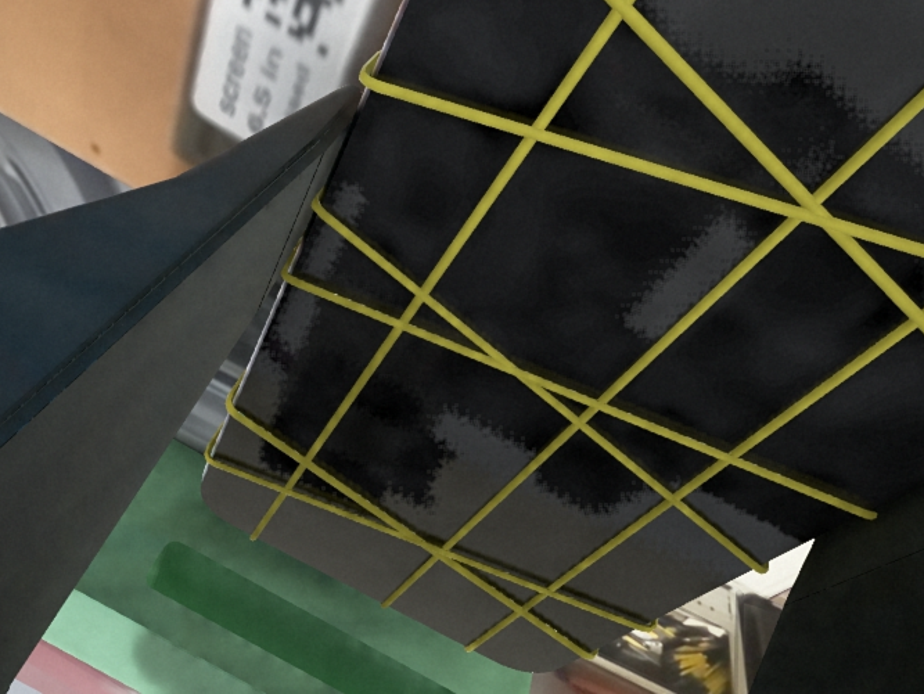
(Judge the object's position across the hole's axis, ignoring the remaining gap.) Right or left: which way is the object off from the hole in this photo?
It's off to the right.
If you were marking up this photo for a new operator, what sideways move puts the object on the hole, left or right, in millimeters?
Left, 3 mm
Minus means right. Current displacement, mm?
-3 mm
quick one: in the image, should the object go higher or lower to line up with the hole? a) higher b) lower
b
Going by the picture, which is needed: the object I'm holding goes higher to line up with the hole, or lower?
lower
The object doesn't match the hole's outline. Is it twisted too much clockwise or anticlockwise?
anticlockwise
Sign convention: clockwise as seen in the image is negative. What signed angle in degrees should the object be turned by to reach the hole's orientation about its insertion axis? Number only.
-2
